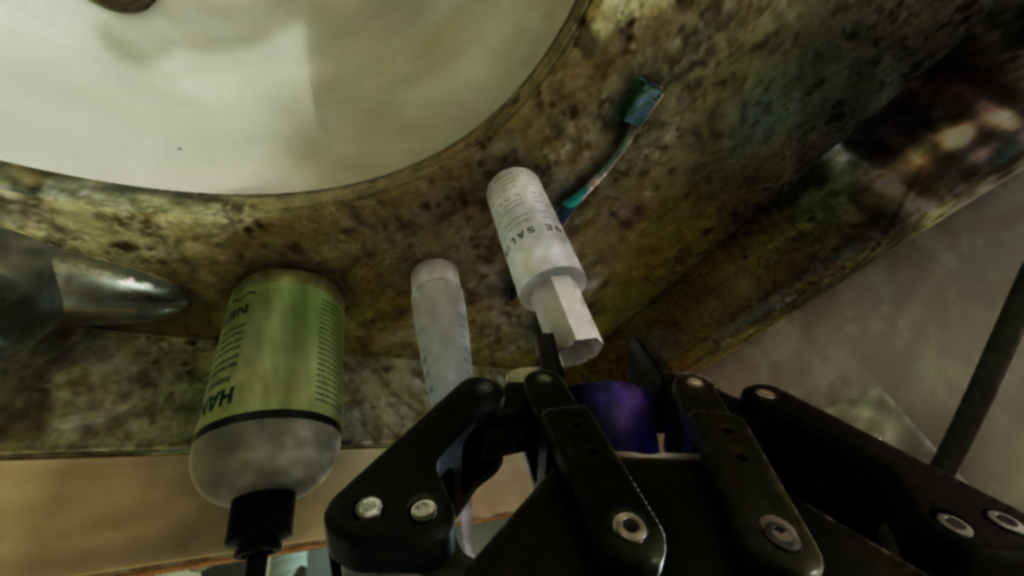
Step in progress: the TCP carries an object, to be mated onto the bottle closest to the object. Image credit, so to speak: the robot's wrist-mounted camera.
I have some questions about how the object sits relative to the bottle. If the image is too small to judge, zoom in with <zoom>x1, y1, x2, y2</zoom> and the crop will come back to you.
<zoom>490, 250, 680, 440</zoom>
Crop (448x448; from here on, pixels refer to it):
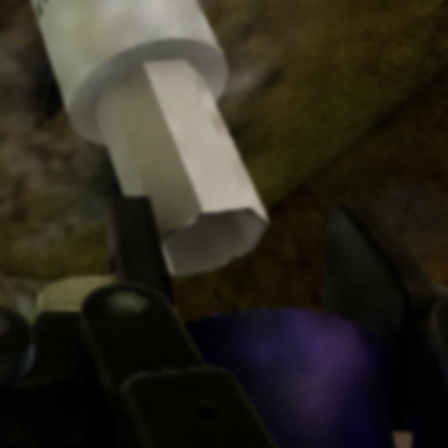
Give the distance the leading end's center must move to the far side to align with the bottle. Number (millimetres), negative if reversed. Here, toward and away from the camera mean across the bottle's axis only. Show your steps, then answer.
Leading end at (261, 352), bottle at (209, 243)
Gap along the axis ≈ 26.7 mm
Pushed straight on, it lands at (203, 211)
Its miss has a component of 31.5 px to the near side
Scale that way ≈ 2.53 px/mm
Offset = 31.5 / 2.53 = 12.5 mm
Final answer: 12.5
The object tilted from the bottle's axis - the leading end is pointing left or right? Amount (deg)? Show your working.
Leading end at (261, 352)
10 mm back along its center line: (268, 416)
If it were straight, that would be at (286, 413)
The difference has a component of 18.0 px left
At about 6.64 px/mm, that's 18.0 / 6.64 = 2.7 mm
Its back end leans asin(2.7 / 10) = 16° that way, so its leading end points right
Final answer: right, 16°
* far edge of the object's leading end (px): (274, 389)
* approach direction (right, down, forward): [-0.24, -0.75, 0.61]
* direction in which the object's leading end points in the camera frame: [0.03, -0.80, 0.60]
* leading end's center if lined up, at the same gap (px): (263, 378)
